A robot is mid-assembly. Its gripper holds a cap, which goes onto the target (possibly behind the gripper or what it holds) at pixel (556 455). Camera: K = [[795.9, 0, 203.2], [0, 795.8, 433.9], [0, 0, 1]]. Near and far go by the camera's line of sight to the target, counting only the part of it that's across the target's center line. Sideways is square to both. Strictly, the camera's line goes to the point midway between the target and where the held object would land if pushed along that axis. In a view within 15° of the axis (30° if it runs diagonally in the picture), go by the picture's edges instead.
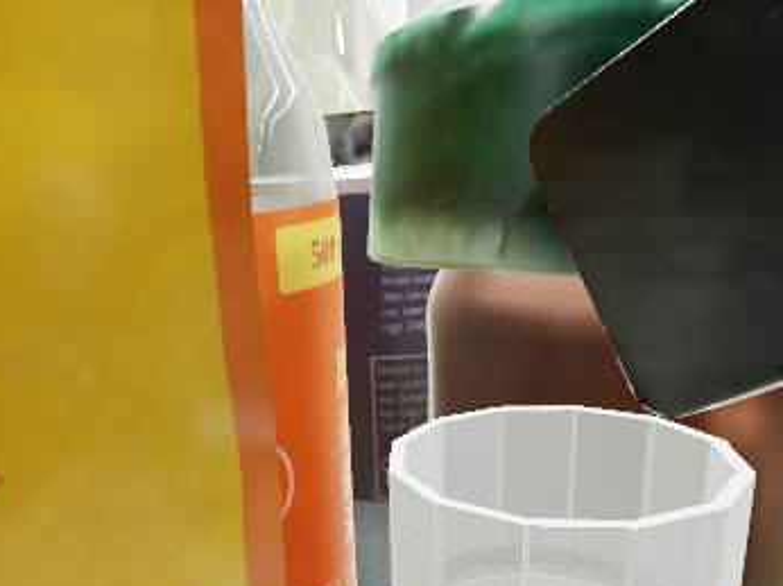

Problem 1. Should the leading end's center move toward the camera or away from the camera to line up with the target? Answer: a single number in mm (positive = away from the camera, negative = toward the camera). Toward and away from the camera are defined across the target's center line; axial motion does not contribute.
+0.8
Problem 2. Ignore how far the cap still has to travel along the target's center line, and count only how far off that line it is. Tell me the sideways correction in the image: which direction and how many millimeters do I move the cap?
Left, 1.4 mm
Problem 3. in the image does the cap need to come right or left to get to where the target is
left
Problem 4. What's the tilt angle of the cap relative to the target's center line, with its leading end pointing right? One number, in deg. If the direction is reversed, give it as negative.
-4
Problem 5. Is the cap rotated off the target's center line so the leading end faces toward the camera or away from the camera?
Toward
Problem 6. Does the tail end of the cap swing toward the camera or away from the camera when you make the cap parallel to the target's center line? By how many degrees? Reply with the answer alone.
Toward, 6 deg
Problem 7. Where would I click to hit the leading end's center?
(581, 266)
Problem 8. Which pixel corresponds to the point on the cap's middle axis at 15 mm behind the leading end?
(602, 92)
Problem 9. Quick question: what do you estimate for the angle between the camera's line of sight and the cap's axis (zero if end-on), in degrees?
87 deg
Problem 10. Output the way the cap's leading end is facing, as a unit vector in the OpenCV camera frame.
[0.00, 0.97, 0.26]
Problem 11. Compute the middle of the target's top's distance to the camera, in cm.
8.9 cm
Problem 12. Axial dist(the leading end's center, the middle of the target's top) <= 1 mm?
No
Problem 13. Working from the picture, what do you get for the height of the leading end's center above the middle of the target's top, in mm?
19.2 mm
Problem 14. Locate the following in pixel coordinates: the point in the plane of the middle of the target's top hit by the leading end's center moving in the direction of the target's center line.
(571, 459)
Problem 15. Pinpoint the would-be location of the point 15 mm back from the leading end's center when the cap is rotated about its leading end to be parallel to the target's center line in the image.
(591, 92)
